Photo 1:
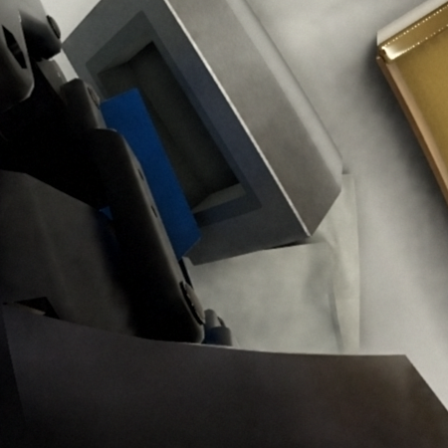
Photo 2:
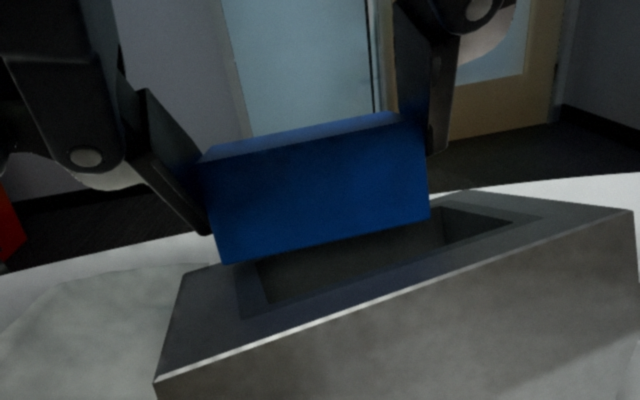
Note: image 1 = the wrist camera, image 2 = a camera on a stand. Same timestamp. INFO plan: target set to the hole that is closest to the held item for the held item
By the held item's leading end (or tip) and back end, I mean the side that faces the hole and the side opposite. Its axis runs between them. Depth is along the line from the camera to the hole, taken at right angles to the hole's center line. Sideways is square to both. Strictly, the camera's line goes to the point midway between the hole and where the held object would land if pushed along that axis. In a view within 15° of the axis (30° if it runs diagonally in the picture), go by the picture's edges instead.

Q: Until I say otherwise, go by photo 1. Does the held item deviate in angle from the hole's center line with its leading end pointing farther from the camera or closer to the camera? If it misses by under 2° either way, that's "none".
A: farther

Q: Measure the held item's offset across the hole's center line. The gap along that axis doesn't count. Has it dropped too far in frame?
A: Yes

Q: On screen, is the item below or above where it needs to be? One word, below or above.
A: below

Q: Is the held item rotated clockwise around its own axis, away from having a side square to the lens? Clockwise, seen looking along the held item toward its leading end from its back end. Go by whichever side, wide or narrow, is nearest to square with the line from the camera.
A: yes

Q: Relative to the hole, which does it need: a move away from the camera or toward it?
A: toward

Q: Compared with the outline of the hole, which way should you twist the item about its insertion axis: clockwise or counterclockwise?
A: Twist it counterclockwise.

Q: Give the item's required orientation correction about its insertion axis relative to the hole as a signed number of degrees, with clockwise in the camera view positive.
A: -10°
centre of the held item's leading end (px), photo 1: (141, 172)
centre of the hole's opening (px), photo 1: (166, 130)
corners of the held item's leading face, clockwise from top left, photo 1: (83, 110), (137, 86), (203, 236), (144, 244)
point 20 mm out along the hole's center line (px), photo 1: (127, 154)
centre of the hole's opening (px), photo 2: (373, 244)
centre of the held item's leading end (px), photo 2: (322, 224)
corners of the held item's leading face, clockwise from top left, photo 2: (231, 227), (398, 191), (432, 220), (222, 267)
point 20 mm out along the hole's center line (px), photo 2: (358, 172)
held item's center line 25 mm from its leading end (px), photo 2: (306, 145)
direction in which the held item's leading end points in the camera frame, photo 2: [0.18, 0.93, 0.32]
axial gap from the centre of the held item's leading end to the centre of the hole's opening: 5 mm
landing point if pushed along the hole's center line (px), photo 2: (325, 239)
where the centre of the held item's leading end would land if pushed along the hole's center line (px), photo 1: (149, 166)

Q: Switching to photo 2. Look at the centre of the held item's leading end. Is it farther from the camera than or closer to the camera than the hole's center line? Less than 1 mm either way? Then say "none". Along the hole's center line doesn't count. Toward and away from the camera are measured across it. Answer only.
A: farther

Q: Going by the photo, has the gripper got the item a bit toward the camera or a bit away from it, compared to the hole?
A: A bit away from the camera, 15 mm.
